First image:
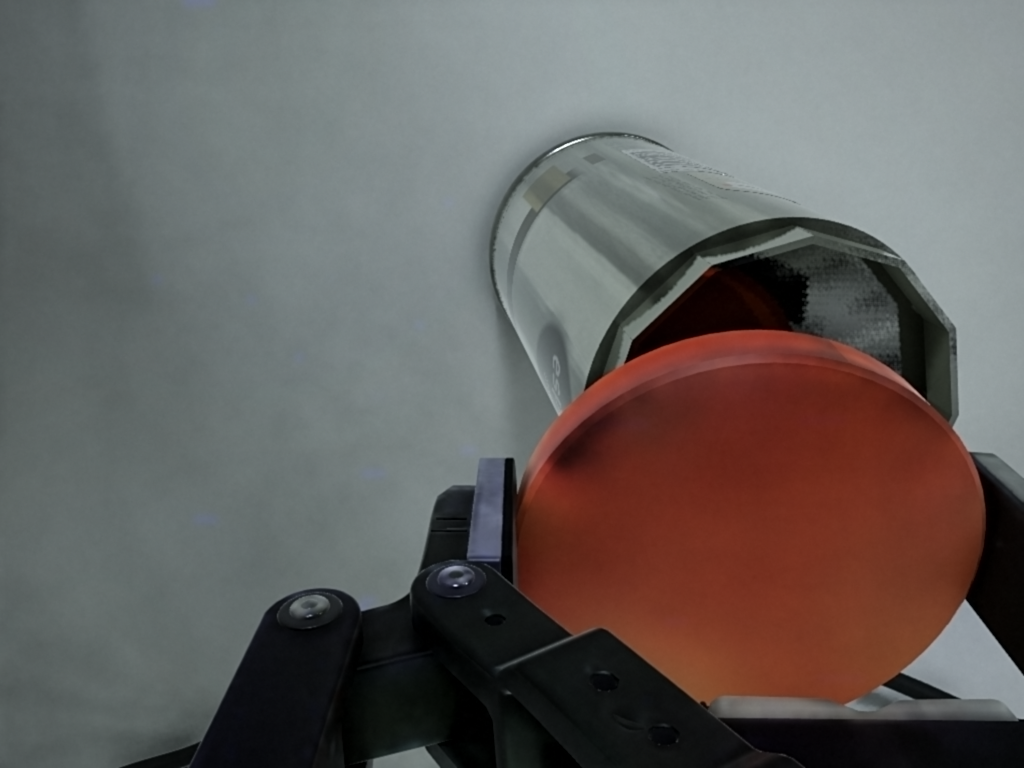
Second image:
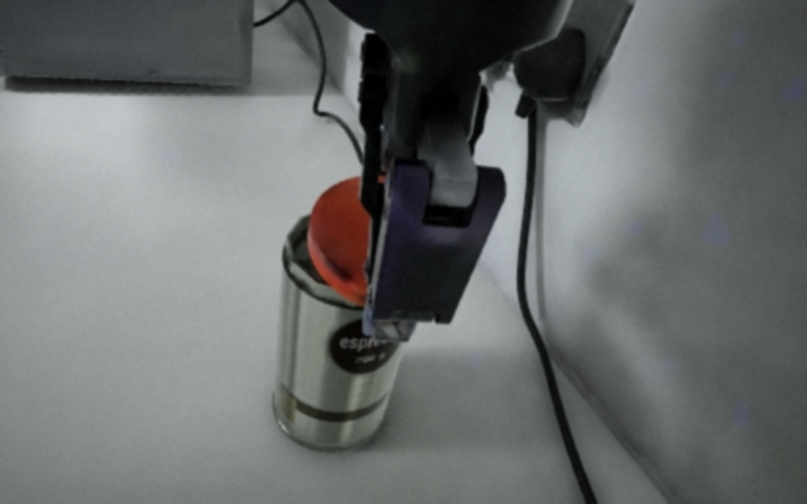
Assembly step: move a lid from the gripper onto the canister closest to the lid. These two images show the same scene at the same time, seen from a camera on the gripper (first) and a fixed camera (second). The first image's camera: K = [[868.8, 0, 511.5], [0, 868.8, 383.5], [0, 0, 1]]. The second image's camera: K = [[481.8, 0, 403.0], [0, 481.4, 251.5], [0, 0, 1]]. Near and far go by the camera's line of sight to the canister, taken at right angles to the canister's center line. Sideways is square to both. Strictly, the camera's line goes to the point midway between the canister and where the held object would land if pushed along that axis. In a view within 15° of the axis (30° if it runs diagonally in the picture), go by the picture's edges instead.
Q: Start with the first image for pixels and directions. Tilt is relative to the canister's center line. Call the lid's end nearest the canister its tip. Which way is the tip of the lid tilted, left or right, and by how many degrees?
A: Right, 10.5 degrees

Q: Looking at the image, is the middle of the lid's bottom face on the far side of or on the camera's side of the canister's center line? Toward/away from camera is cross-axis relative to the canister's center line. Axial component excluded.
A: far side

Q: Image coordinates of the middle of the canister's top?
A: (785, 424)

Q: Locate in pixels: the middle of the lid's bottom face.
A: (731, 529)

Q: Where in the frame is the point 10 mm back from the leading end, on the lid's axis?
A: (744, 566)

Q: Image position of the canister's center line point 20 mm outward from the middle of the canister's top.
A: (840, 476)

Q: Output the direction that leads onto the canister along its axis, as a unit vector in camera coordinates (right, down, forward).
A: [-0.16, -0.38, 0.91]

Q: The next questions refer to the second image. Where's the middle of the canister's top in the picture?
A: (358, 245)

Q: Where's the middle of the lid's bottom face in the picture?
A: (390, 247)

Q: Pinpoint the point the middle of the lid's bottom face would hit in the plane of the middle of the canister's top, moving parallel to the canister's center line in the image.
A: (385, 266)

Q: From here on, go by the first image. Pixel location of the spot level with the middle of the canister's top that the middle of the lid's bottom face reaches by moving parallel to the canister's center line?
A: (705, 494)

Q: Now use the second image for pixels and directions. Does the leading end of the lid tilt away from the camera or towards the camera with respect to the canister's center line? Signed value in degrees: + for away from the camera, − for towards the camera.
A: 9.1
